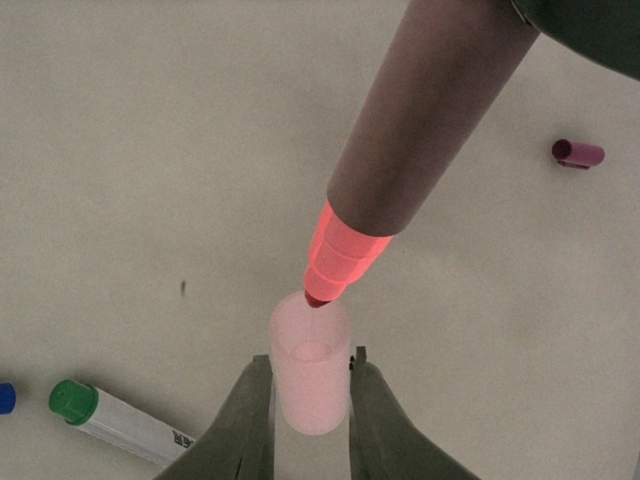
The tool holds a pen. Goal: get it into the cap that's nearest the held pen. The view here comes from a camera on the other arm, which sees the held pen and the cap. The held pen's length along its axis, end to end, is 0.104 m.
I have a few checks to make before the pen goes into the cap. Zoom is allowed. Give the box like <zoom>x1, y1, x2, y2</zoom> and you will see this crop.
<zoom>250, 200, 450, 400</zoom>
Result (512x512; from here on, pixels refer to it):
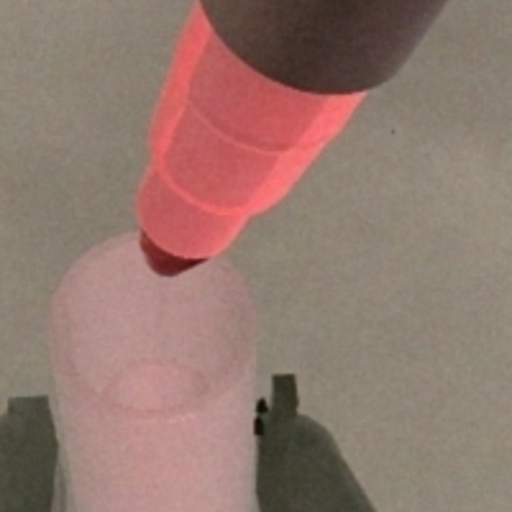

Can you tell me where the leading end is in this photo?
x=162, y=265

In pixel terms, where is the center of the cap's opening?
x=152, y=323

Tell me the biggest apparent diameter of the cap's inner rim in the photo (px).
180 px

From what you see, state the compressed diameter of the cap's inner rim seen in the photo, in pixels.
167 px

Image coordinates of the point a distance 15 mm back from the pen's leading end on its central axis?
x=240, y=128

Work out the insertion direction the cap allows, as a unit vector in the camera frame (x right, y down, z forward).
[0.01, 0.48, 0.87]

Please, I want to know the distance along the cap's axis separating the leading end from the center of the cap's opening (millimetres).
3.8 mm

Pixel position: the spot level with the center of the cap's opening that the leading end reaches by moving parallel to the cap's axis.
x=163, y=291

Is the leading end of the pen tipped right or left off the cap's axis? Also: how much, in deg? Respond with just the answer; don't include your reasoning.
Left, 17°

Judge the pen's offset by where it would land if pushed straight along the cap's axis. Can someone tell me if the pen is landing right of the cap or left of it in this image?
It's landing right of it.

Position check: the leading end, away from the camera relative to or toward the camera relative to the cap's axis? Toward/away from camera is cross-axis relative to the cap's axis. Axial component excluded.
Away

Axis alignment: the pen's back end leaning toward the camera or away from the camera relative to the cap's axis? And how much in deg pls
Away, 5°
